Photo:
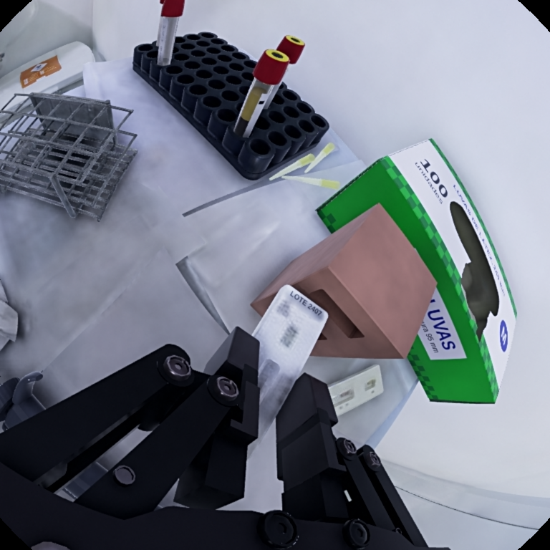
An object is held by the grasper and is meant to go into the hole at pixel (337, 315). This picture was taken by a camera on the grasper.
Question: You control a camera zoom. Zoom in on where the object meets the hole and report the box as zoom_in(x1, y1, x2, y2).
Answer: zoom_in(210, 200, 410, 400)
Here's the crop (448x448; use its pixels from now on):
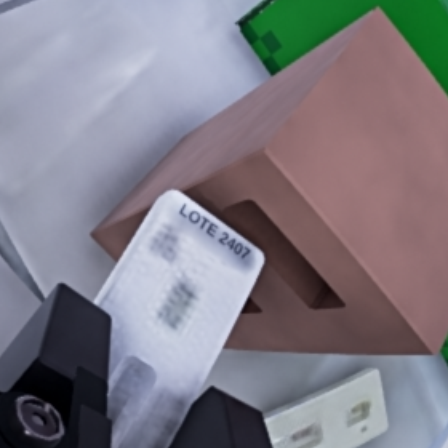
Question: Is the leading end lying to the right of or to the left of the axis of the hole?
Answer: left
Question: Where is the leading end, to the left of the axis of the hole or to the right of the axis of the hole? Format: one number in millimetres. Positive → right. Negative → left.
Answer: -12.5
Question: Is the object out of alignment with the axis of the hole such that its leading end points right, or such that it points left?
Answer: left
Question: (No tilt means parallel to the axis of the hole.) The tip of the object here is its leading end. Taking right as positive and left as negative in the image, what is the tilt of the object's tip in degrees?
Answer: -10.2°
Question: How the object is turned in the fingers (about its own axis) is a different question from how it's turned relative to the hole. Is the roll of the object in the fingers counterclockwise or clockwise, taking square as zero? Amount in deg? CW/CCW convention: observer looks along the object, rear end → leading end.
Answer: counterclockwise, 5.6 degrees
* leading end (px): [215, 223]
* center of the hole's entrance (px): [284, 258]
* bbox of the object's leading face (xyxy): [161, 184, 269, 259]
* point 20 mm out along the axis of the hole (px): [214, 351]
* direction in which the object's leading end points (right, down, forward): [0.48, -0.74, 0.46]
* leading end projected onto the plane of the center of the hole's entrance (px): [227, 209]
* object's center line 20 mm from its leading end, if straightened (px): [137, 315]
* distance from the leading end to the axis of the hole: 12.6 mm
